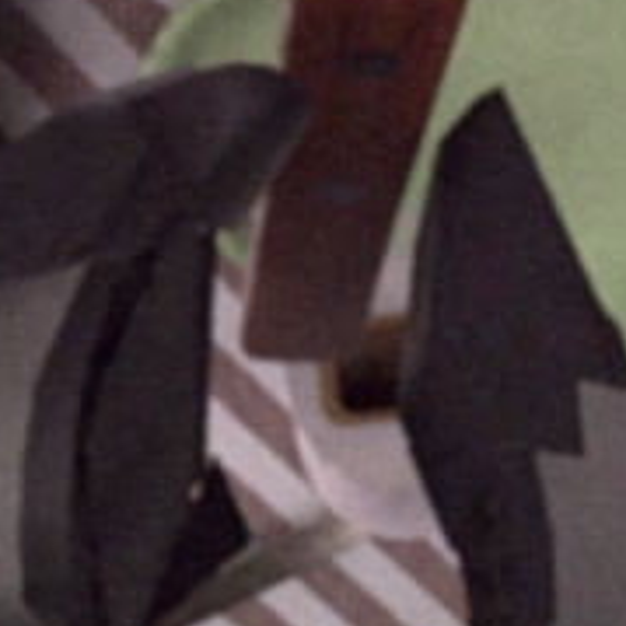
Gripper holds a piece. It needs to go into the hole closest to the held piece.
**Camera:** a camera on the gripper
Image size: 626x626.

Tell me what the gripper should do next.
Swing the piece's back end 7° to the left and 3° further from the camera, pivoting on its leading end. Turn it 6° anticlockwise, as seen from its back end. Shift the piece 13.9 mm to the right and 4.3 mm further from the camera. Then slide it straight in.

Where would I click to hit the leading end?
(298, 333)

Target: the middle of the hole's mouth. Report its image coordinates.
(397, 365)

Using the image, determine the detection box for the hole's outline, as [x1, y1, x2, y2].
[329, 315, 469, 416]

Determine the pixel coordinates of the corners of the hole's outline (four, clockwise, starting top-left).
(329, 330), (454, 315), (469, 401), (338, 416)

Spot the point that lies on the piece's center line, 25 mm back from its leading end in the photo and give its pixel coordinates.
(311, 272)

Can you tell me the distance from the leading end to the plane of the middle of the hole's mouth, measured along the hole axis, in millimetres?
31.9

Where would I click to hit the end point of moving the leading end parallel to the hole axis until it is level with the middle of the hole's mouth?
(312, 403)

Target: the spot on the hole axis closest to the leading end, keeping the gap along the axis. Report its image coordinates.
(395, 290)
